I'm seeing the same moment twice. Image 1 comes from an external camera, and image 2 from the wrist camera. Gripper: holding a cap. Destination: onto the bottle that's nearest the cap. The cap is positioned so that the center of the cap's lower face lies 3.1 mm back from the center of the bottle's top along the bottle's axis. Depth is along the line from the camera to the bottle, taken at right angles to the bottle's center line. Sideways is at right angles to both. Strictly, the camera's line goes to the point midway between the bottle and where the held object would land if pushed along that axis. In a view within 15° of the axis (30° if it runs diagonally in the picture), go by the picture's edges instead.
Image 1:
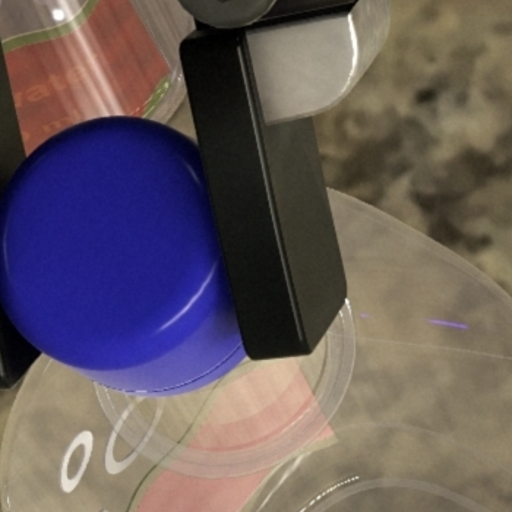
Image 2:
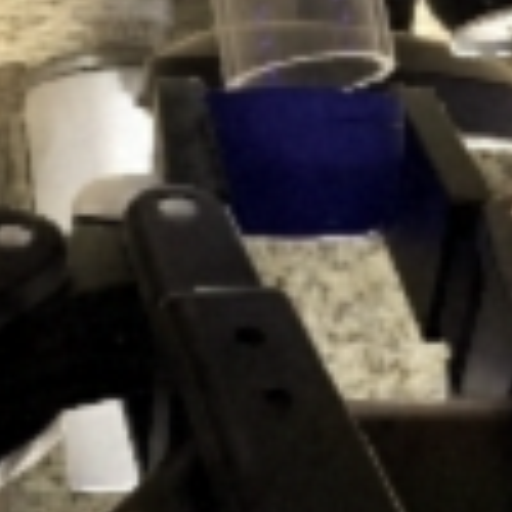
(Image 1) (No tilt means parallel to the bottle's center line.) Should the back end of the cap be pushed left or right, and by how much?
Right, 12°
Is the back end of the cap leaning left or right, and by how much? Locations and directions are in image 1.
Left, 12°
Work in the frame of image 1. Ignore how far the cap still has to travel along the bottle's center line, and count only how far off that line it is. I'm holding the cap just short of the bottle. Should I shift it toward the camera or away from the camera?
I should shift it toward the camera.
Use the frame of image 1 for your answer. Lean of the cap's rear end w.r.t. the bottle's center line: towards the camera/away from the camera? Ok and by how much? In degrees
towards, 4°
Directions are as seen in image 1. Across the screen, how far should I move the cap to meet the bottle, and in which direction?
1.4 mm to the right
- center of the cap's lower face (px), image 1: [161, 269]
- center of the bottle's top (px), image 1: [188, 290]
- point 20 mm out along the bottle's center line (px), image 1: [152, 229]
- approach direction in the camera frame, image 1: [0.29, 0.33, 0.90]
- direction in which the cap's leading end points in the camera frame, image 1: [0.42, 0.16, 0.89]
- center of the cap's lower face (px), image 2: [299, 97]
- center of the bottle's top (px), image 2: [310, 78]
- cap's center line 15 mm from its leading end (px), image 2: [297, 202]
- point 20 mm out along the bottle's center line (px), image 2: [332, 212]
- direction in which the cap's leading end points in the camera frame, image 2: [0.03, -1.00, 0.00]
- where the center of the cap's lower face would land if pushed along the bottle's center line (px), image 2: [296, 77]
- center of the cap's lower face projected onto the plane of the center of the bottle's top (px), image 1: [167, 278]
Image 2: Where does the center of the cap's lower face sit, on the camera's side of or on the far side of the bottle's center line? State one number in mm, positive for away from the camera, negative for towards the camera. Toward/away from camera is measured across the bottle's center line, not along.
-2.2
